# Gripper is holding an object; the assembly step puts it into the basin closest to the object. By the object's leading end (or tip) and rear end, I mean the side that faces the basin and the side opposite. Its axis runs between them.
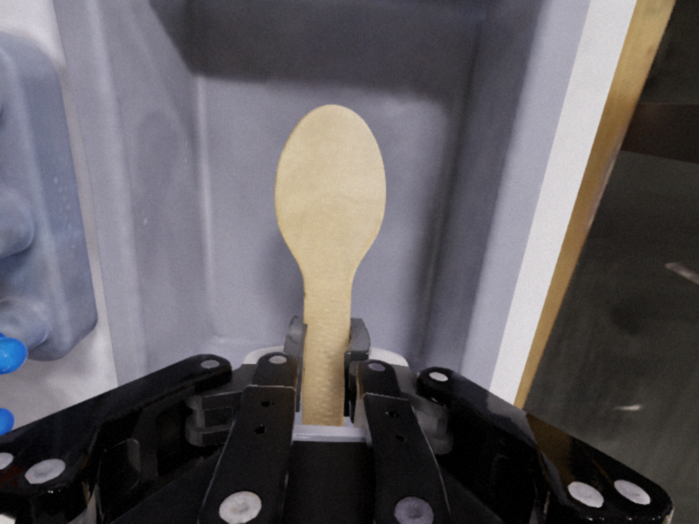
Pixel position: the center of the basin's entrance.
(304, 237)
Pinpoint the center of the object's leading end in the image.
(331, 316)
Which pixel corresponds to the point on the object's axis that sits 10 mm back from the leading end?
(331, 325)
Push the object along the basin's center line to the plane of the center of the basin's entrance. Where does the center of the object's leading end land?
(335, 294)
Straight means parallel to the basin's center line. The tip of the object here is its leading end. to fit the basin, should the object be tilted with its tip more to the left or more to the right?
right
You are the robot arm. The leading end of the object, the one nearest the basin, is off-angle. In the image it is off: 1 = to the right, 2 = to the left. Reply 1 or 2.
2
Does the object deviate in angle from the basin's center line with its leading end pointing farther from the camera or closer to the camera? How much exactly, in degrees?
10.9° farther
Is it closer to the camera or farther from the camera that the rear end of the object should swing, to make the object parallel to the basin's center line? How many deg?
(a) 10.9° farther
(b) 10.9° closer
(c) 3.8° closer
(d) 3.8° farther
a
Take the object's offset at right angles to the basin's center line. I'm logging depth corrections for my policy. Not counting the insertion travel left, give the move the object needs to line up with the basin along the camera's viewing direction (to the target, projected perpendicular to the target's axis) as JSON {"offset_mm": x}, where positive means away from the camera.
{"offset_mm": -21.7}
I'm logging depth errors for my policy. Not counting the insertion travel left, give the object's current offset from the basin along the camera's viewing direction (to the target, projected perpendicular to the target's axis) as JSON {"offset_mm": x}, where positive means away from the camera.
{"offset_mm": 21.7}
